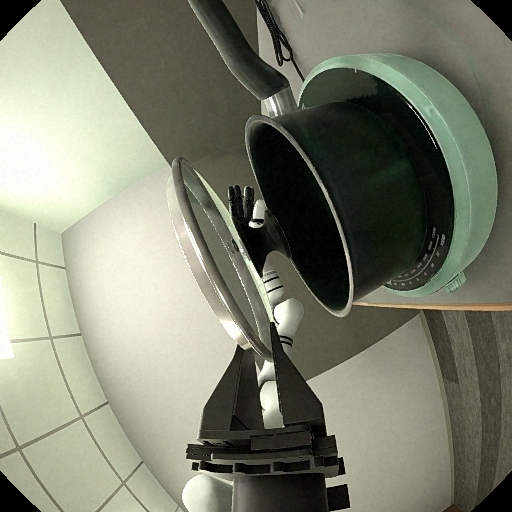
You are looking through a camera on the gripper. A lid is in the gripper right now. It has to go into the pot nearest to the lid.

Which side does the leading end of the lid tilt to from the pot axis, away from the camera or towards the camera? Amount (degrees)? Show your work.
If it were straight, the lid would be seen about 80° from end-on
It's seen about 83° from end-on
Its rear end leans 83 - 80 = 3° away from the camera, so its leading end points towards the camera
Answer: towards, 3 degrees

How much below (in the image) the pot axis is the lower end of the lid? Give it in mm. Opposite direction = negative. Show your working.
Leading end at (282,232), pot at (291,220)
Gap along the axis ≈ 11.8 mm
Pushed straight in, it lands at (293,226)
Its miss has a component of 6.5 px down in the image
Scale that way ≈ 1.12 px/mm
Offset = 6.5 / 1.12 = 5.8 mm
Answer: 5.8
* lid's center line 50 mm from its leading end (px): (231,256)
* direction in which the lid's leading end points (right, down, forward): [0.90, -0.43, -0.02]
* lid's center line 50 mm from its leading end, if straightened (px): (230,255)
